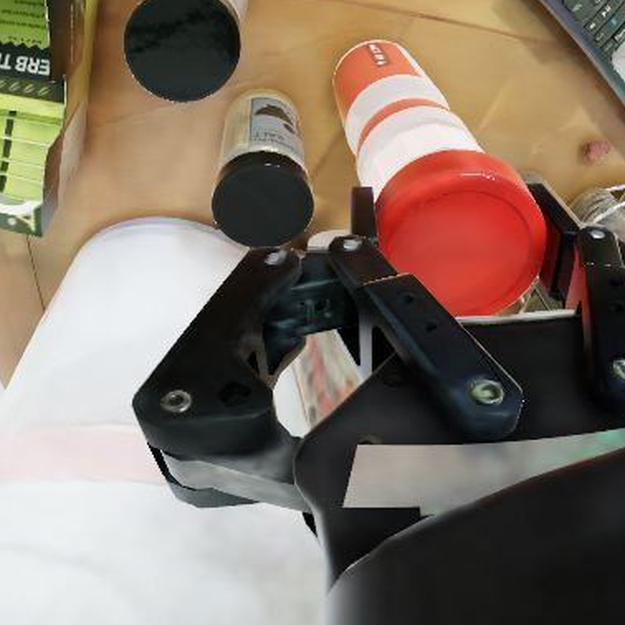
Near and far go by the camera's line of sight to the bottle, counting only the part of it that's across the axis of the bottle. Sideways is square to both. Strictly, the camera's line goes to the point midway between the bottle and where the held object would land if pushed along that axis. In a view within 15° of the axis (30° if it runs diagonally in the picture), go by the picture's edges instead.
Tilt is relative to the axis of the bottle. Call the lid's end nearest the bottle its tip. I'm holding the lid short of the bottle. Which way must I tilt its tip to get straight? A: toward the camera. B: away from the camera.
A
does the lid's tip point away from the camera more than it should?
yes
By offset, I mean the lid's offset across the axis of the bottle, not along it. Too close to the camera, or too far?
Too close.
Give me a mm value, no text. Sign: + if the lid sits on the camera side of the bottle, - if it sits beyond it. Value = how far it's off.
1.9
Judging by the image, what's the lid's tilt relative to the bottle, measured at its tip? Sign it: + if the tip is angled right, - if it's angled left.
6.3°
